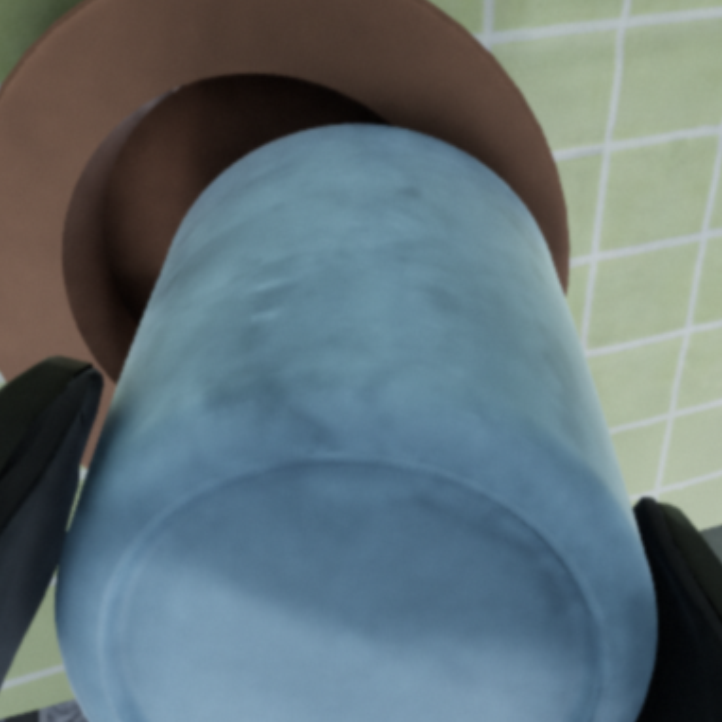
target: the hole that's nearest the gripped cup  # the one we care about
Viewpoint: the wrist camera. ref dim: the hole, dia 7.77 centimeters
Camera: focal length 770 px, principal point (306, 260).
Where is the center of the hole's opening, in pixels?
(257, 276)

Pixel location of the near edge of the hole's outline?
(293, 76)

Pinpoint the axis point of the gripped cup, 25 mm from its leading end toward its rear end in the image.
(354, 380)

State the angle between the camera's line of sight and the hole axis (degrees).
21

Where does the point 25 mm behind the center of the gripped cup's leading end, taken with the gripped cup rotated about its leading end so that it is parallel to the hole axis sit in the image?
(354, 379)

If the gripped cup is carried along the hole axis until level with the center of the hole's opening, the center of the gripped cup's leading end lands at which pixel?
(356, 314)

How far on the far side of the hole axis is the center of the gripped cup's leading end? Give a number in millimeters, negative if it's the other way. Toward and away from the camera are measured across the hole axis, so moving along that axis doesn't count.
3.7

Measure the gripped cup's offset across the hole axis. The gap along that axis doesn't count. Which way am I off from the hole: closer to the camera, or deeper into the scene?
Deeper into the scene.

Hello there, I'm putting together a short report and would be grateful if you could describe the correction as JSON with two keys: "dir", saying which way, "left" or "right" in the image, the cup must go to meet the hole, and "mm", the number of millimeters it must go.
{"dir": "left", "mm": 20.3}

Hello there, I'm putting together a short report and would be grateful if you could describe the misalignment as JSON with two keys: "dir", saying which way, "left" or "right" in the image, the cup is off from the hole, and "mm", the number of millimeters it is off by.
{"dir": "right", "mm": 20.3}
